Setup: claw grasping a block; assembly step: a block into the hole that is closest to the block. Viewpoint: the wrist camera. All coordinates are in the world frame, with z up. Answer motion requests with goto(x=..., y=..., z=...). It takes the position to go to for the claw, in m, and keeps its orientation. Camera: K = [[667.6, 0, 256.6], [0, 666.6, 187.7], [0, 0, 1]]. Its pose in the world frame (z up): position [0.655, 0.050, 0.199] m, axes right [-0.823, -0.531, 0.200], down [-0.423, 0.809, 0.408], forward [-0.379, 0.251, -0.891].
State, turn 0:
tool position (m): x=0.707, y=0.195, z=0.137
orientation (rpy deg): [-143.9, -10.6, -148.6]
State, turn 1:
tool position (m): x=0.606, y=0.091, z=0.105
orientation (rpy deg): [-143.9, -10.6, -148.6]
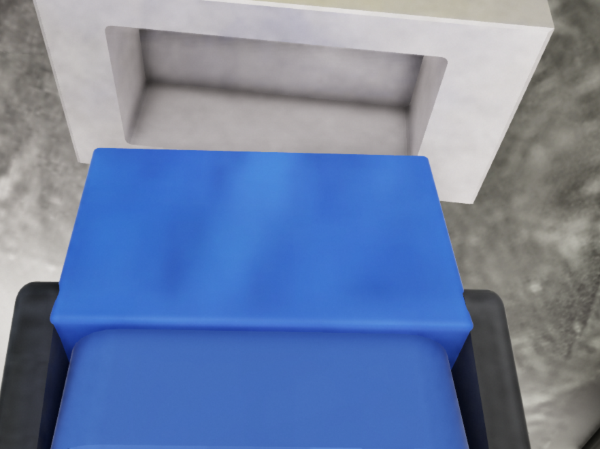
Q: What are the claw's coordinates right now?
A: x=0.606, y=0.091, z=0.105
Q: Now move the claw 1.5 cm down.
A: goto(x=0.606, y=0.091, z=0.090)
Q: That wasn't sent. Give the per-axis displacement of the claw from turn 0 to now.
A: x=-0.101, y=-0.104, z=-0.032
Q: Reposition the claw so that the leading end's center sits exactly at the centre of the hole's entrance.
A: goto(x=0.612, y=0.073, z=0.094)
